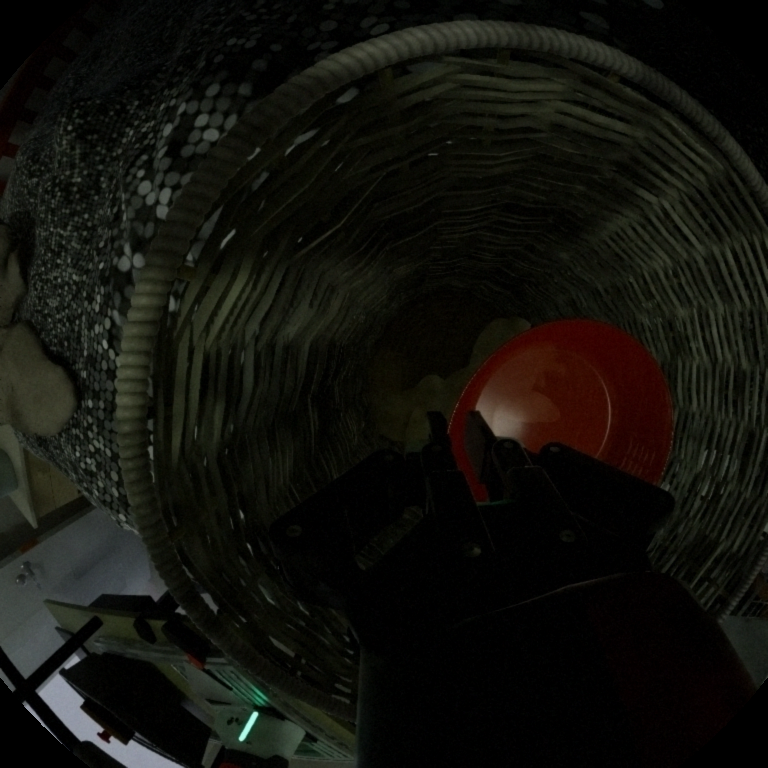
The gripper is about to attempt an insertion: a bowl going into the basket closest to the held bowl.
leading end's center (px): (544, 424)
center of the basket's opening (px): (495, 413)
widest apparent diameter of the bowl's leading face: 157 px
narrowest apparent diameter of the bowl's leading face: 141 px
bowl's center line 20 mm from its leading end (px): (554, 434)
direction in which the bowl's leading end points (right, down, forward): [0.17, -0.17, 0.97]
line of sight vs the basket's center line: 19 degrees
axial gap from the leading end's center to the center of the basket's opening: 35.3 mm
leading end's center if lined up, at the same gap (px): (508, 428)
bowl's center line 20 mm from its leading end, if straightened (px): (556, 434)
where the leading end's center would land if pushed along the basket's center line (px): (527, 409)
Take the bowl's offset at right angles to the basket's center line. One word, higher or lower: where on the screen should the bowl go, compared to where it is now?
lower
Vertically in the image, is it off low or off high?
High
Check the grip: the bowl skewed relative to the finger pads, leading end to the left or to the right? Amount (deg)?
9 degrees right
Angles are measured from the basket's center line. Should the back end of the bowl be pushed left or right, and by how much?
Right, 3°
